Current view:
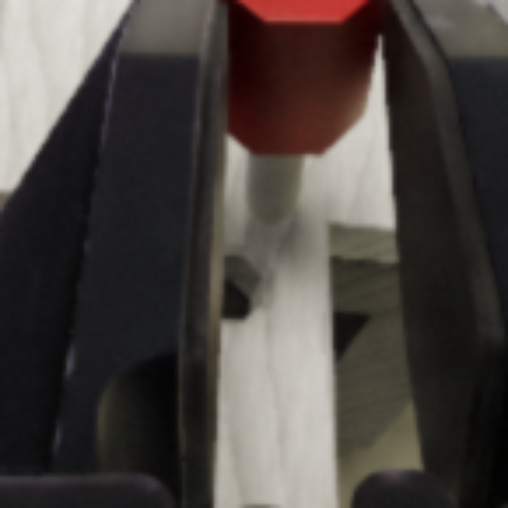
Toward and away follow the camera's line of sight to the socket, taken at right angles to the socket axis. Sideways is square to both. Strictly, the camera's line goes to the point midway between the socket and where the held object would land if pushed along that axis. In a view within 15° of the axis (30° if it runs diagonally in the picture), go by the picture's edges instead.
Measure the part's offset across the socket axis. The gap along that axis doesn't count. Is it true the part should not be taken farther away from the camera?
Yes
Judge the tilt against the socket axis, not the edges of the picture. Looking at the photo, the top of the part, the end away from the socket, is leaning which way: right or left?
left
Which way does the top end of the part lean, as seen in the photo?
Left
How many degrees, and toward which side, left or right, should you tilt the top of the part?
10 degrees, right
